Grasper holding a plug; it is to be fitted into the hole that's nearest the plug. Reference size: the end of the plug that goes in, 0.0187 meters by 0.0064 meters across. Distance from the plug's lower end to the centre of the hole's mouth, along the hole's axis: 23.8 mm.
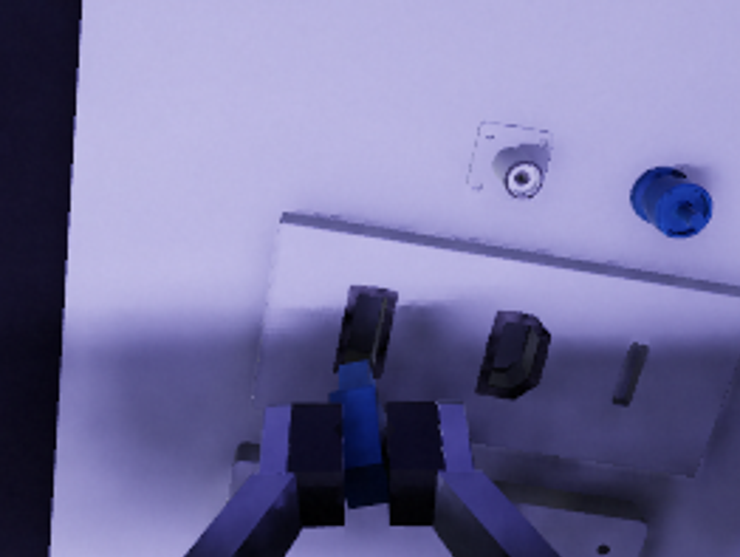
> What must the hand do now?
Tilt the plug's rear end 7 degrees closer to the camera, pivoting on its leading end. Turn it 24 degrees clockwise, as seen from its rear end. Move the plug 1.3 mm right and 4.0 mm closer to the camera. Then push it straight in.
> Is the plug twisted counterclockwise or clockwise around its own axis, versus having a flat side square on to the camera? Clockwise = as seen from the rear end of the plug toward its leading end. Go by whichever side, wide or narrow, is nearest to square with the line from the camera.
Counterclockwise
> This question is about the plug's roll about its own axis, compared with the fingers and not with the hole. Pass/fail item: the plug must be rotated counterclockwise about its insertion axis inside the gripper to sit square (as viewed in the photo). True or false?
False
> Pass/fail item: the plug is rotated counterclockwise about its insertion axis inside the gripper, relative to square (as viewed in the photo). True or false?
True
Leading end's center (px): (363, 397)
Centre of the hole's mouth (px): (365, 332)
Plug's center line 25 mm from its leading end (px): (365, 479)
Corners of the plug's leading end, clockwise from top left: (338, 365), (368, 359), (387, 428), (359, 433)
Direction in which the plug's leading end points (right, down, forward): [0.04, -0.45, 0.89]
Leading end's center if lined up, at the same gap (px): (368, 380)
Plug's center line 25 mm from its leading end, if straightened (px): (367, 466)
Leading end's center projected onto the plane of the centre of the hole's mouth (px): (361, 347)
